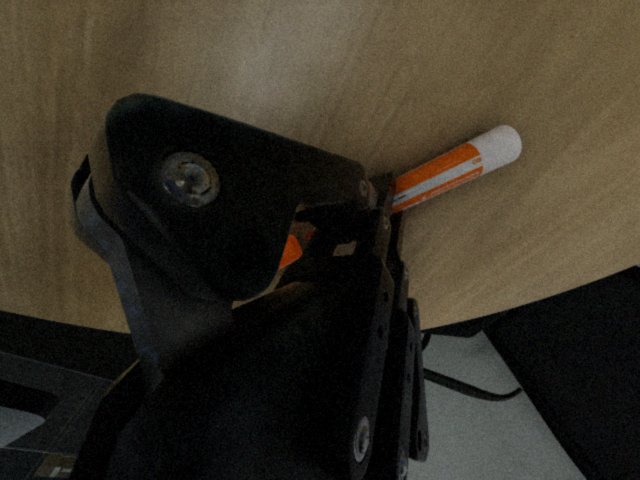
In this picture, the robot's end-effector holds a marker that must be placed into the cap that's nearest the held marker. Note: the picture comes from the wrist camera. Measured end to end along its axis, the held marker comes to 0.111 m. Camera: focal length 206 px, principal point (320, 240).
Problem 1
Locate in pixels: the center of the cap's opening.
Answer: (296, 245)
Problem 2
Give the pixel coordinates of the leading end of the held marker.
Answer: (306, 237)
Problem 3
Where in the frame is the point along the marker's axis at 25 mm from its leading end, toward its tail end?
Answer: (345, 219)
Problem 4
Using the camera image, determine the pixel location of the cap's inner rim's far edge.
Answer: (298, 244)
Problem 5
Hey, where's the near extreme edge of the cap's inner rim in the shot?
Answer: (293, 247)
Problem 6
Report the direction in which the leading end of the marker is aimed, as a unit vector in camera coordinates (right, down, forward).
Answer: [-0.89, 0.42, 0.19]
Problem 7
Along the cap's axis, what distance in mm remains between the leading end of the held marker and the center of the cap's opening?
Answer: 8.7 mm
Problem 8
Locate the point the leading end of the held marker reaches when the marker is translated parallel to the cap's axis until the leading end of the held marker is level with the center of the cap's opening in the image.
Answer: (294, 243)
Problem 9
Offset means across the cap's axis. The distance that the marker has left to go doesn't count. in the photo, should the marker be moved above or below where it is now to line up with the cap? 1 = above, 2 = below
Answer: 2
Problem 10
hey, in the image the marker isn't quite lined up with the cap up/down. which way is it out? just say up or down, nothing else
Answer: up
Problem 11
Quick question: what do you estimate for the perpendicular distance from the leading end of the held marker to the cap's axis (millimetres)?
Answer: 2.6
